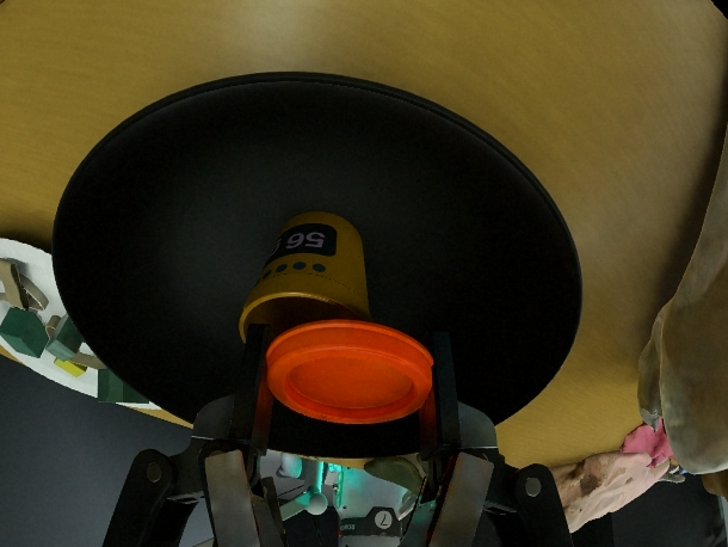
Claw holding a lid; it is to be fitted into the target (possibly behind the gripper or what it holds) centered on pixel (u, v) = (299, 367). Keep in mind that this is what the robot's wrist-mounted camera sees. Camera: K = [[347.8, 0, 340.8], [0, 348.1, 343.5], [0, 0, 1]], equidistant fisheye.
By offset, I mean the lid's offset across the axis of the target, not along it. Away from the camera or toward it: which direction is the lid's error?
Toward the camera.
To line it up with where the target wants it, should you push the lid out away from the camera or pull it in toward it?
Push out
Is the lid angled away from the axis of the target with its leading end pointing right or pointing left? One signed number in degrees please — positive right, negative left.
-0.1
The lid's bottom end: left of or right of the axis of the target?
right
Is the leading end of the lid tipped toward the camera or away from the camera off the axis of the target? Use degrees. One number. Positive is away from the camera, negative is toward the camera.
0.5
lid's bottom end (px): (350, 370)
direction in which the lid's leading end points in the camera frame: [0.07, -0.81, 0.58]
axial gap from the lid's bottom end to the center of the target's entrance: 1 mm
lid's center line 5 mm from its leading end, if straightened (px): (349, 384)
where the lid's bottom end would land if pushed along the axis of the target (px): (350, 367)
